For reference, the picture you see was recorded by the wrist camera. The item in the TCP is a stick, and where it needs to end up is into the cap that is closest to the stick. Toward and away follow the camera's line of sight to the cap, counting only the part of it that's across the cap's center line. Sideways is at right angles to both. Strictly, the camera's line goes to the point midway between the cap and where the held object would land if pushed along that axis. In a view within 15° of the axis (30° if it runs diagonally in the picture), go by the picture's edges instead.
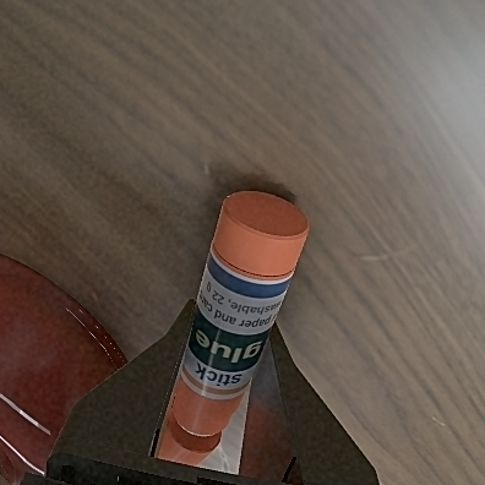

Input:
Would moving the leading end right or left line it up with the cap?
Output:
right

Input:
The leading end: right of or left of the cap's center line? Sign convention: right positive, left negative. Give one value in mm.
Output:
-0.9

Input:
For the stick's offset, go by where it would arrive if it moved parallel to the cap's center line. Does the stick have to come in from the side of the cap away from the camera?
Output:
No

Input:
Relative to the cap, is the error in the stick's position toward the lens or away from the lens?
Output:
Toward the lens

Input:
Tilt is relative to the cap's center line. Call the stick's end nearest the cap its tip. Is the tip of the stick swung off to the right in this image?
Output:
Yes.

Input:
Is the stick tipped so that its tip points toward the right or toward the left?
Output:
Its tip points toward the right.

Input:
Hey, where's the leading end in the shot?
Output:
(200, 416)

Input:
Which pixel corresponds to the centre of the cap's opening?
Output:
(194, 425)

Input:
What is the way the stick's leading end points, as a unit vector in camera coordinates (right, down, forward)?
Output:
[-0.21, 0.76, 0.62]

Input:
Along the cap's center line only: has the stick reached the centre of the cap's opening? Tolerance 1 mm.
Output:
no

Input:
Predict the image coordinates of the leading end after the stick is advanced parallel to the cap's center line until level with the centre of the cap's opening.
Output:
(190, 427)

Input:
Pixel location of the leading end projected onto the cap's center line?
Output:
(204, 414)
